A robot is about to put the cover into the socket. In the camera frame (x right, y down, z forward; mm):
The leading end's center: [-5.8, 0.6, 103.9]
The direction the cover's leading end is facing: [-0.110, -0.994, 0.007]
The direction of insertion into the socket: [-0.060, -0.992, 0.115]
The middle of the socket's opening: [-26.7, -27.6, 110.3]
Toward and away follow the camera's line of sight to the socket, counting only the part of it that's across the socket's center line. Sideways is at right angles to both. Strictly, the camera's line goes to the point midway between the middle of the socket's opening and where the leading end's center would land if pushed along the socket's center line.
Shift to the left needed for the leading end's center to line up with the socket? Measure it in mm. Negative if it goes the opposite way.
19
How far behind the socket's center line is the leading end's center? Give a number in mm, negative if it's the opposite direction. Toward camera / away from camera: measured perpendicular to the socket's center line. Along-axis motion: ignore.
-6
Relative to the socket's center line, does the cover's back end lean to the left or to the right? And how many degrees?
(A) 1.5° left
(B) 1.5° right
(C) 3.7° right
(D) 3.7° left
C
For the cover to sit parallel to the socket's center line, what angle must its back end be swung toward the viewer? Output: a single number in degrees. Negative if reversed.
5.7
